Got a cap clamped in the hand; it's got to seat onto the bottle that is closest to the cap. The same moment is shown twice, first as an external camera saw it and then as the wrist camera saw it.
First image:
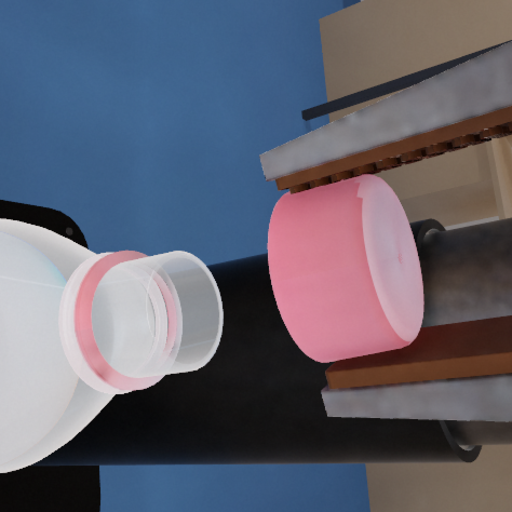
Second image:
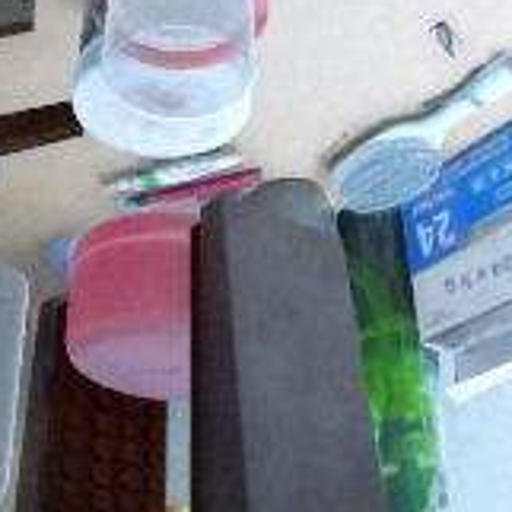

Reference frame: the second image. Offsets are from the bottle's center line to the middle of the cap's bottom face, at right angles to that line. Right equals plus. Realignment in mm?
-0.8 mm

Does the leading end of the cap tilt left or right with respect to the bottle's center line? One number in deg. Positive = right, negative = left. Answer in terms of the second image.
2.6

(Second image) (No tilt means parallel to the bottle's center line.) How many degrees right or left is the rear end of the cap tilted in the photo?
2.6° left.

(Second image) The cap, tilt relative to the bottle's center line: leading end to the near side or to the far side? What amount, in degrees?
Far side, 0.6°

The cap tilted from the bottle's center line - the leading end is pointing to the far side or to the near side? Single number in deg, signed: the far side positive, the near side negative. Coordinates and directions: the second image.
0.6

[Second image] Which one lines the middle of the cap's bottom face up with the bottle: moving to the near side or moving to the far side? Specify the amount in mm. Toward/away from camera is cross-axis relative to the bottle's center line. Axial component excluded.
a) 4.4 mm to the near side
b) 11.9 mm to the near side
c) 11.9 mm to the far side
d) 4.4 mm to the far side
a

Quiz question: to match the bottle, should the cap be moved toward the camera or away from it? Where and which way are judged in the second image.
Toward it
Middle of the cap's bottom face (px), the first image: (311, 275)
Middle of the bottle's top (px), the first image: (186, 309)
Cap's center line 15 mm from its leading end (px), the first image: (388, 258)
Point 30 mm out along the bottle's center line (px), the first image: (307, 289)
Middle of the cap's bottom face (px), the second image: (180, 265)
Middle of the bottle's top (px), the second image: (178, 75)
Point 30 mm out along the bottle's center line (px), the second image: (175, 232)
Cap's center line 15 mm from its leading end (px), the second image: (174, 358)
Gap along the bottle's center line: 33.2 mm
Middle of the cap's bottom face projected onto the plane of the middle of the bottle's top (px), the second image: (183, 91)
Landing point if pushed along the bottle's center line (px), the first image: (173, 300)
